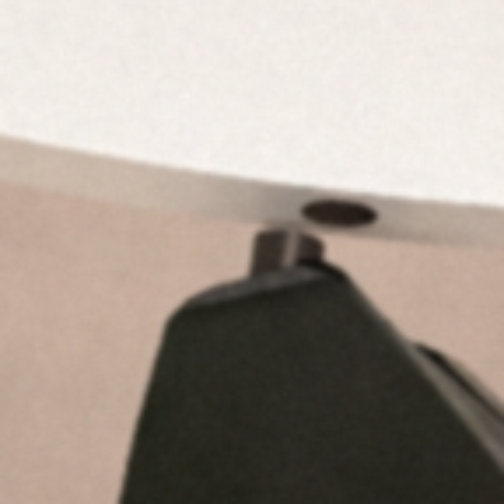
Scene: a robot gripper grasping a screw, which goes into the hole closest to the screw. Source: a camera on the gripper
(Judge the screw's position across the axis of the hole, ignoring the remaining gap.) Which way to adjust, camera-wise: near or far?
Near.
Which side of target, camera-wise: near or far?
Far.
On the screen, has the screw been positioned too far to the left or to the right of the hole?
It has been positioned too far to the left.
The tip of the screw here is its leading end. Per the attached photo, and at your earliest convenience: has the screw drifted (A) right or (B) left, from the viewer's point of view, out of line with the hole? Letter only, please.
B
